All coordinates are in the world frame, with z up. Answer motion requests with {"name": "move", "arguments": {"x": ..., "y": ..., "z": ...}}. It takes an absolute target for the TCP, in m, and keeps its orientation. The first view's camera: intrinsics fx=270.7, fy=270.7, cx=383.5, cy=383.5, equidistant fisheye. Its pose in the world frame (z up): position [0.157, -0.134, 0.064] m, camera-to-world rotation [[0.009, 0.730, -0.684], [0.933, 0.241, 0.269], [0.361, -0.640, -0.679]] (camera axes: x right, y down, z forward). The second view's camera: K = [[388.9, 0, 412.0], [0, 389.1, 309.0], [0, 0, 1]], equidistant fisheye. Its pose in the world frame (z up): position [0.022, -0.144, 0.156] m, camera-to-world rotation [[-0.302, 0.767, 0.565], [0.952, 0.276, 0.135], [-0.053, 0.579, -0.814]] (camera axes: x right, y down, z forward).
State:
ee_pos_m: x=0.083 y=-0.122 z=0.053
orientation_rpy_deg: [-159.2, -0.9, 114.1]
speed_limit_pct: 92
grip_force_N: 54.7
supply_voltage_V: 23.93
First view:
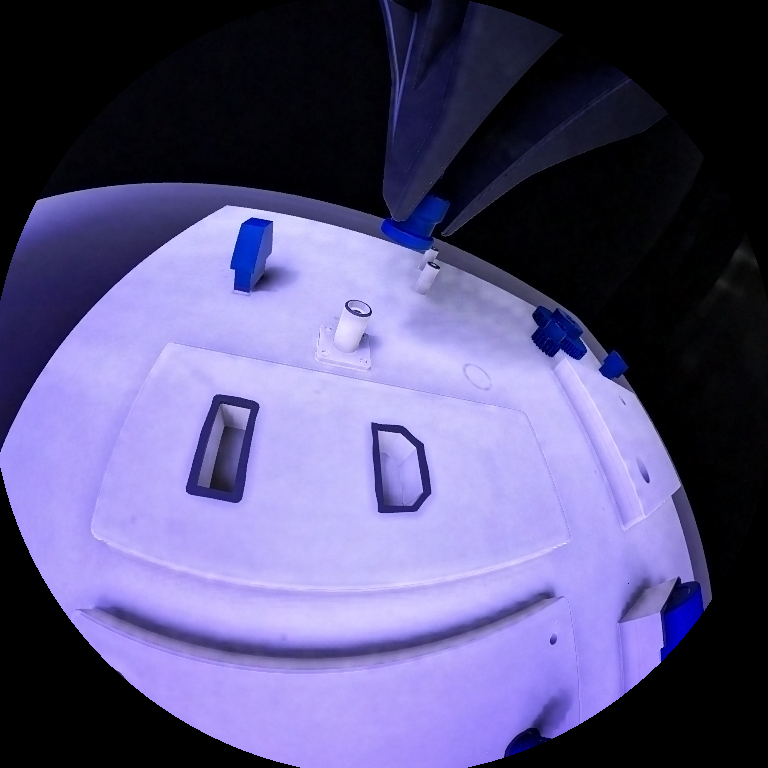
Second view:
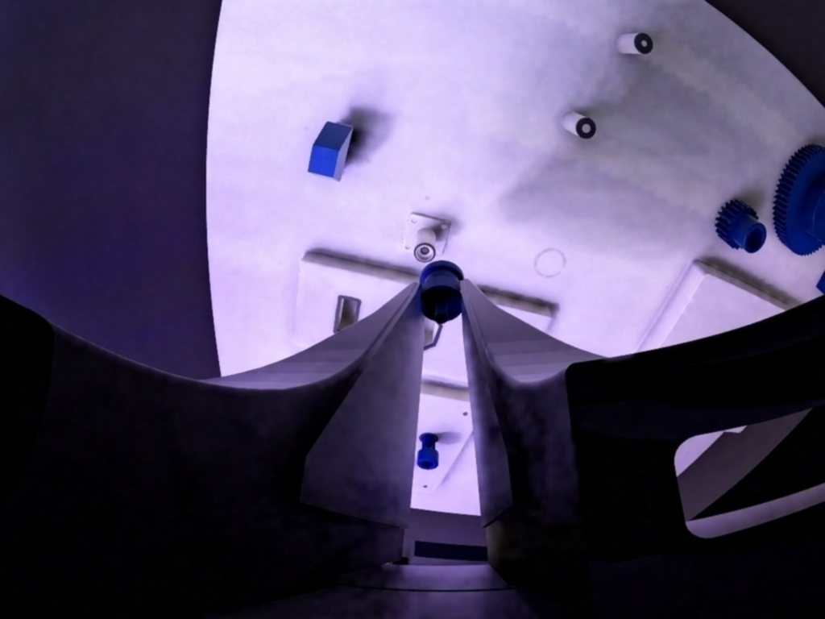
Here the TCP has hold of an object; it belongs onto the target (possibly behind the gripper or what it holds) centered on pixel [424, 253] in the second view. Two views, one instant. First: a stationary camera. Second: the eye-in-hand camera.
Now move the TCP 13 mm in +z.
{"name": "move", "arguments": {"x": 0.083, "y": -0.122, "z": 0.066}}
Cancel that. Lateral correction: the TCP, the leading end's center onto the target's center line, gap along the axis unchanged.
{"name": "move", "arguments": {"x": 0.087, "y": -0.127, "z": 0.053}}
